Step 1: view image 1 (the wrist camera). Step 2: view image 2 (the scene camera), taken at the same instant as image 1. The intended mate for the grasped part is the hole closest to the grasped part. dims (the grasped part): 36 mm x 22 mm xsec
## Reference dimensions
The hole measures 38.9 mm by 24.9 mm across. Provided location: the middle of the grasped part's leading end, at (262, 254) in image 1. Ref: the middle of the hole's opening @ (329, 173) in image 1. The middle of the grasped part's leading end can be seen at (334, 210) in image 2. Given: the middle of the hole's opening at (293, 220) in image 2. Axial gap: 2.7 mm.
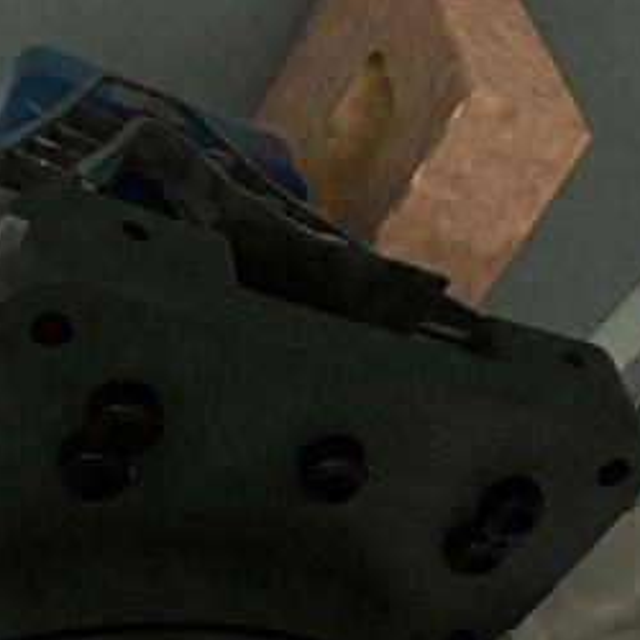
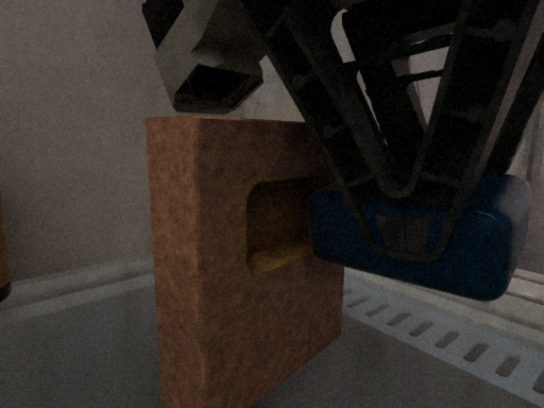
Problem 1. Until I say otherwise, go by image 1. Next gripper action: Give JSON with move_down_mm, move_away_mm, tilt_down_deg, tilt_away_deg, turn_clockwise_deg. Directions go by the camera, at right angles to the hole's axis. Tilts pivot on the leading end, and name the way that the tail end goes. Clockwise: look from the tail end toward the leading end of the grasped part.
{"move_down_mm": -16.0, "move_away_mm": -8.4, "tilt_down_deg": -1, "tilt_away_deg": 1, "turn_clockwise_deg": 9}
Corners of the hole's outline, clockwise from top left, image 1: (377, 39), (400, 115), (277, 310), (269, 221)
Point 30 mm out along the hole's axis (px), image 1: (156, 105)
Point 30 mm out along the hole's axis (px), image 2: (394, 240)
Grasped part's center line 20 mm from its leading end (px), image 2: (395, 218)
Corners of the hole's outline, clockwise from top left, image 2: (245, 184), (331, 173), (328, 246), (246, 280)
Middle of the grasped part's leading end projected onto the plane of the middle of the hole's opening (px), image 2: (327, 208)
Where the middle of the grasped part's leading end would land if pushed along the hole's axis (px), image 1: (277, 260)
